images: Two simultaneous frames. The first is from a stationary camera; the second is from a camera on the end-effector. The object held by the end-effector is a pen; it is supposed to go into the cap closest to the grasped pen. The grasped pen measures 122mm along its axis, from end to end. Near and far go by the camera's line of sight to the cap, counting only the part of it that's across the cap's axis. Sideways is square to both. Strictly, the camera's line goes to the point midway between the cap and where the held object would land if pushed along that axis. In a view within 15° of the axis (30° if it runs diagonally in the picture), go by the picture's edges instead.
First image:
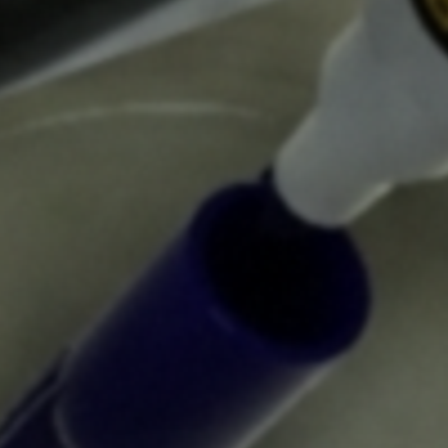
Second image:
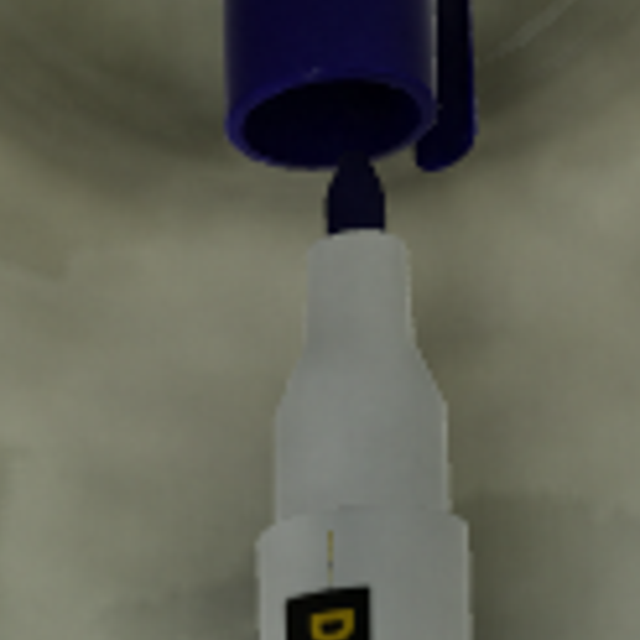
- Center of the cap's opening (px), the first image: (281, 270)
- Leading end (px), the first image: (270, 231)
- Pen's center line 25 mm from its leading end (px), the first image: (434, 64)
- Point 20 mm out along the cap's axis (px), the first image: (411, 140)
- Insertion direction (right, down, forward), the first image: [-0.54, 0.46, 0.71]
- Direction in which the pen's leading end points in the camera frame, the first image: [-0.54, 0.45, 0.71]
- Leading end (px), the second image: (353, 150)
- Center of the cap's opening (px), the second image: (330, 123)
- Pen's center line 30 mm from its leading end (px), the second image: (362, 557)
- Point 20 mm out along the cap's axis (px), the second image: (337, 390)
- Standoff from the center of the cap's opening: 3.2 mm
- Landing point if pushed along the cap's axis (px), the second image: (352, 106)
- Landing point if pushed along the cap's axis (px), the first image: (250, 251)

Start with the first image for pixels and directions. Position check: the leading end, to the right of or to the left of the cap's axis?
Left

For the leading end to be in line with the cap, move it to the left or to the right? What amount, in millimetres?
Right, 2.6 mm

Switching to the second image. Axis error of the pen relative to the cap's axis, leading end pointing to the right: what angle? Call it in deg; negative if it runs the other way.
0.2
